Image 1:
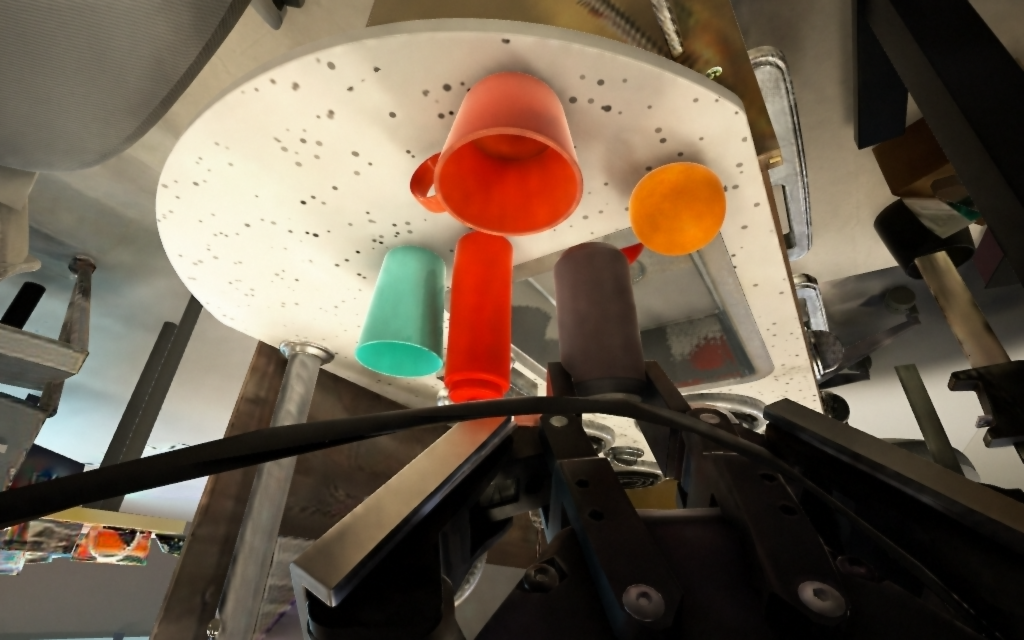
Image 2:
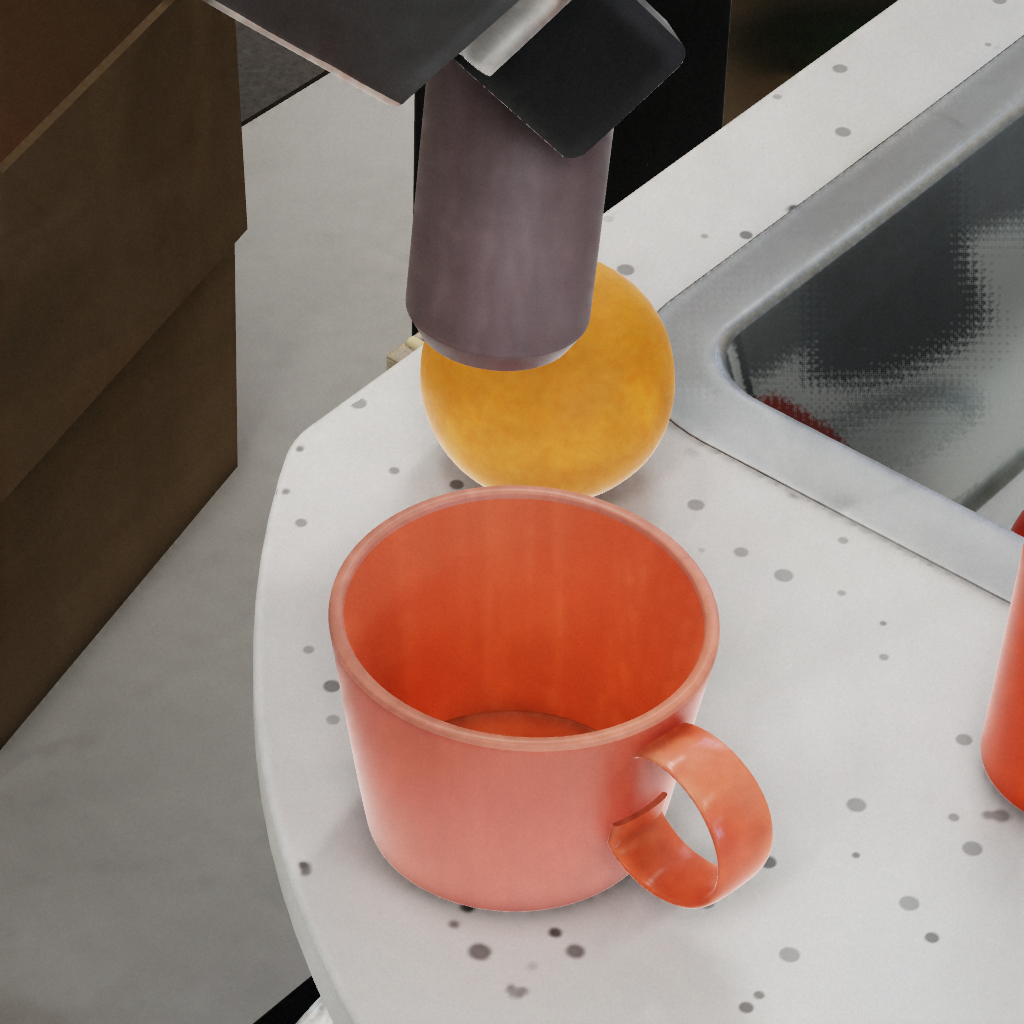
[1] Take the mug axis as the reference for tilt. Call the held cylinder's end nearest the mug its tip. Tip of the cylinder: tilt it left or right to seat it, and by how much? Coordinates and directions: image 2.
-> Right by 3°

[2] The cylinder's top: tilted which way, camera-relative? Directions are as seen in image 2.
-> Away from the camera.

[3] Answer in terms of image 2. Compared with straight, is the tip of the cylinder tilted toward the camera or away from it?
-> The tip is tilted 6° toward the camera.

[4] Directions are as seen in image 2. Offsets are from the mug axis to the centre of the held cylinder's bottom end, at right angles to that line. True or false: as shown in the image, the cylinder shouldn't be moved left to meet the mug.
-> True

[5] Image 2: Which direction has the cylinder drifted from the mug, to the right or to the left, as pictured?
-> It has drifted to the left.

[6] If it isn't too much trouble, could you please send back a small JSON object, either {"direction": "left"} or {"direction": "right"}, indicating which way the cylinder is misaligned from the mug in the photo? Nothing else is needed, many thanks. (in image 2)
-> {"direction": "left"}

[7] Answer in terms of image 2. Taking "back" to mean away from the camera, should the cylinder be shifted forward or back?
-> forward

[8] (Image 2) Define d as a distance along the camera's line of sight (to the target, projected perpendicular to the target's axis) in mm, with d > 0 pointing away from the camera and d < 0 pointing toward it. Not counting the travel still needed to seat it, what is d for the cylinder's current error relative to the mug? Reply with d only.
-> 31
